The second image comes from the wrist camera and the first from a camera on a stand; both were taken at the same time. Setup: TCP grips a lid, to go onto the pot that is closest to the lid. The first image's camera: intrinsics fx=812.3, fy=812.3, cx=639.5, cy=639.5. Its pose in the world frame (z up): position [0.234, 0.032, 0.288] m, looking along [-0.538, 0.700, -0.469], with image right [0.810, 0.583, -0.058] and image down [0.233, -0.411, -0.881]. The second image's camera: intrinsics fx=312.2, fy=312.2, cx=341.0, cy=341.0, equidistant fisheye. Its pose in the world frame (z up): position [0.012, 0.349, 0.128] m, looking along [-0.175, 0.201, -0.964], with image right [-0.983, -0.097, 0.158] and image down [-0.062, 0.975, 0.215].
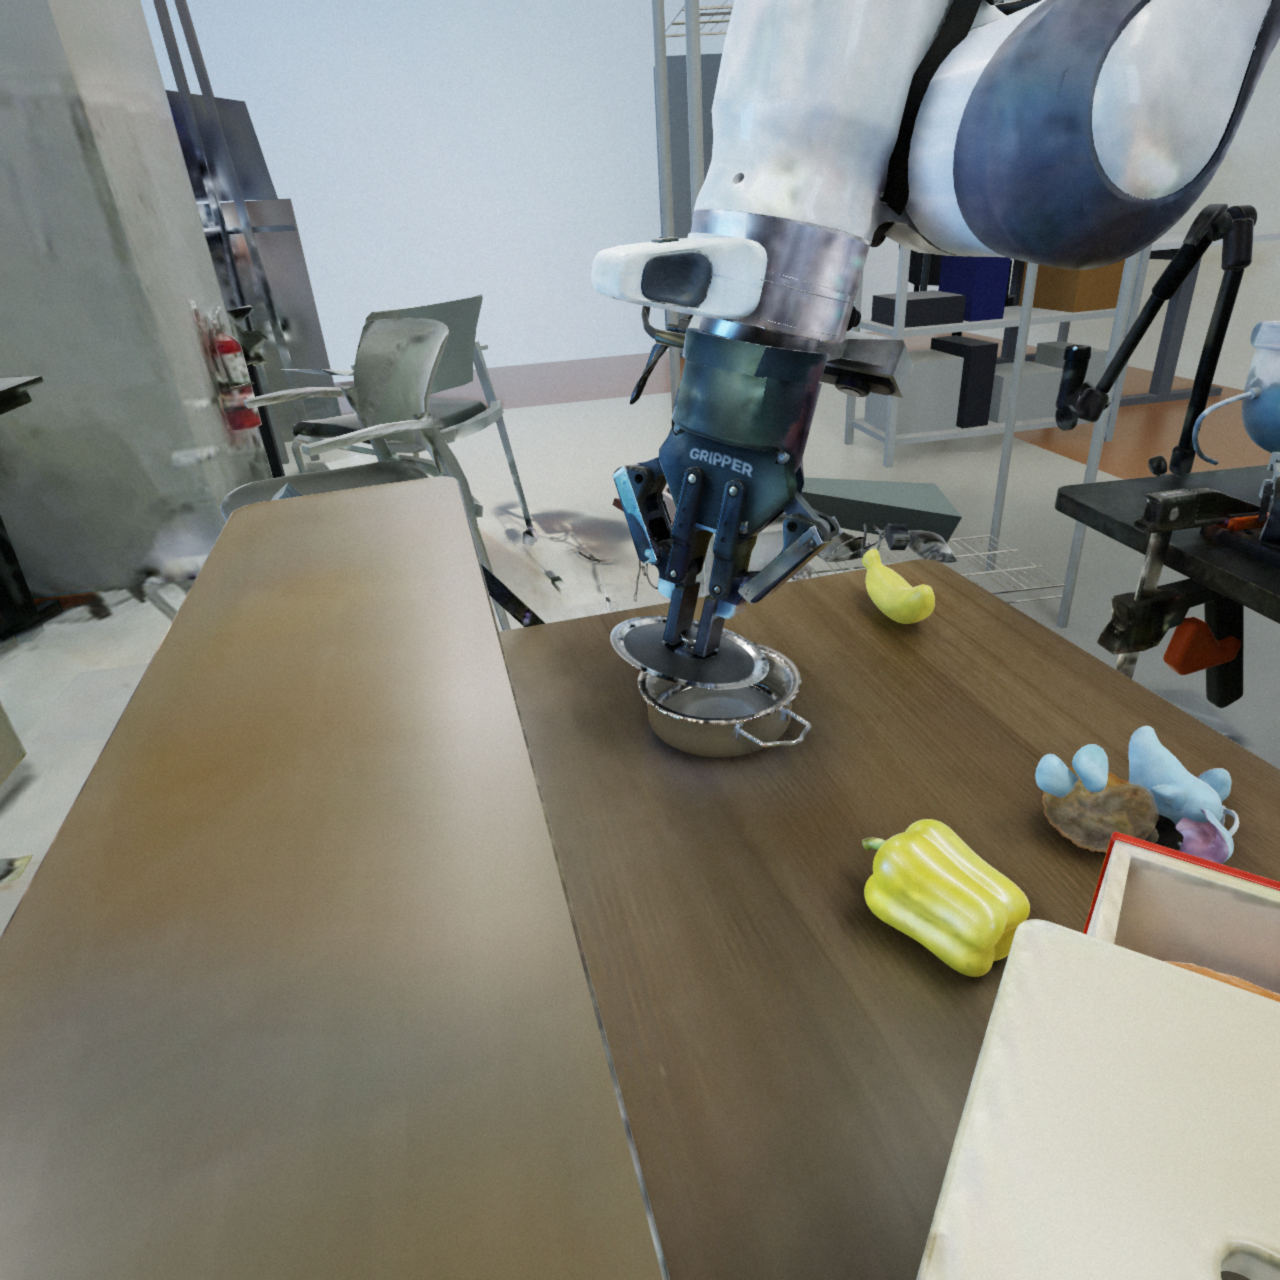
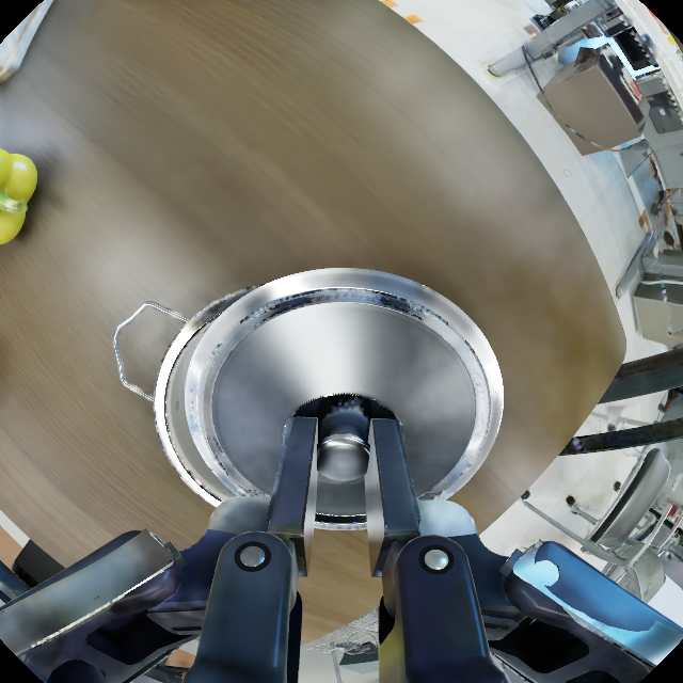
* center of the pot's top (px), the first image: (718, 676)
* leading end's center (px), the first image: (689, 652)
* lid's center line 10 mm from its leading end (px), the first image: (692, 637)
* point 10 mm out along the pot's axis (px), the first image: (718, 662)
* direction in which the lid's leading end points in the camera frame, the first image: [-0.17, 0.90, 0.41]
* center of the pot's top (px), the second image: (288, 429)
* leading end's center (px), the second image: (343, 435)
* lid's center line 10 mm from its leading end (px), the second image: (343, 457)
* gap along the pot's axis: 16 mm
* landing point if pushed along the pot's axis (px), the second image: (335, 412)
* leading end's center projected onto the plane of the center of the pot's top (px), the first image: (689, 675)
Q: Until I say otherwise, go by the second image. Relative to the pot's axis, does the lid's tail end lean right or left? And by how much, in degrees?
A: left, 11°
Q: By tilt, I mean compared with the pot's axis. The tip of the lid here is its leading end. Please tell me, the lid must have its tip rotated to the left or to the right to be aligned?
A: To the left.
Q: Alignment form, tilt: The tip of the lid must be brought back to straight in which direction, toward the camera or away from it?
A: The tip must be brought back 9° away from the camera.
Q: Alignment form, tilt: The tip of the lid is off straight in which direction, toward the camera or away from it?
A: The tip is off straight by 9° toward the camera.
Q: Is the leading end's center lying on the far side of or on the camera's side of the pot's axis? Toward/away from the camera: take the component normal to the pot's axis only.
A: camera's side
